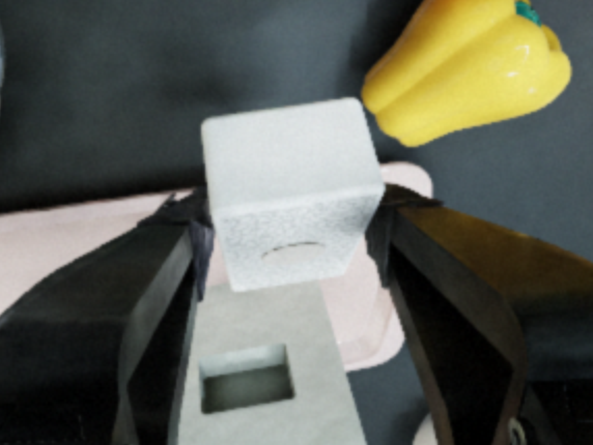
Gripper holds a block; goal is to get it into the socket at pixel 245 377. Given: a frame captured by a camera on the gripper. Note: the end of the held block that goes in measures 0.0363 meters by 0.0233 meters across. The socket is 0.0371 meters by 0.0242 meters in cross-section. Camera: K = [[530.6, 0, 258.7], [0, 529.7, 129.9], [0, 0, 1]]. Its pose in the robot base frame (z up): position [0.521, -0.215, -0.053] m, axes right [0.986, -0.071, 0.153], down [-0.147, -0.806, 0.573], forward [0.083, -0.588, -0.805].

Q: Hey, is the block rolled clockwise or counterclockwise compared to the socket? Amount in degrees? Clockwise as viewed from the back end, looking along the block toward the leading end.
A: Clockwise, 1 deg
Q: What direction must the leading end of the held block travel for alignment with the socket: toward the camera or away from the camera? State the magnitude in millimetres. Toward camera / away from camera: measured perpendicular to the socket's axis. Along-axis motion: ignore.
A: Toward, 0.8 mm
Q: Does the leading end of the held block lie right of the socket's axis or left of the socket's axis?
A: Right
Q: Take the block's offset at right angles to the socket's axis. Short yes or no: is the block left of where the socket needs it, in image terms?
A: No
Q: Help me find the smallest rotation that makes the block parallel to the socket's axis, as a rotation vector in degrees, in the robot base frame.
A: [-25, 0, -2]
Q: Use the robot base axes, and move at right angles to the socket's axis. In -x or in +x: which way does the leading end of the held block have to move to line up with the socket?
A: -x
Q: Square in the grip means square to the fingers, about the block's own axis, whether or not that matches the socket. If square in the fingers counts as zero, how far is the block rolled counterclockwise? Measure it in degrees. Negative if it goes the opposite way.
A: 6
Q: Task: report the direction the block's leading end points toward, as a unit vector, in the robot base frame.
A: [0.03, -0.91, -0.42]
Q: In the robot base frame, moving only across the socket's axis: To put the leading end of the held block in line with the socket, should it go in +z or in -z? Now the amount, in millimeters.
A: -z, 0.3 mm
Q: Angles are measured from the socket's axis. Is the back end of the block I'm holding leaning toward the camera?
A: Yes.
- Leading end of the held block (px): (283, 249)
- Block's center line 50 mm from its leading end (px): (286, 190)
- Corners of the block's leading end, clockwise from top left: (225, 223), (328, 208), (344, 276), (234, 293)
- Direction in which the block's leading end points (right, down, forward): [0.03, 0.48, 0.87]
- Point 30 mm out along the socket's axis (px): (238, 334)
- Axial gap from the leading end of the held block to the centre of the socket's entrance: 72.5 mm
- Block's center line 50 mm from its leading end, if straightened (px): (275, 124)
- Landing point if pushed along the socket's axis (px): (291, 369)
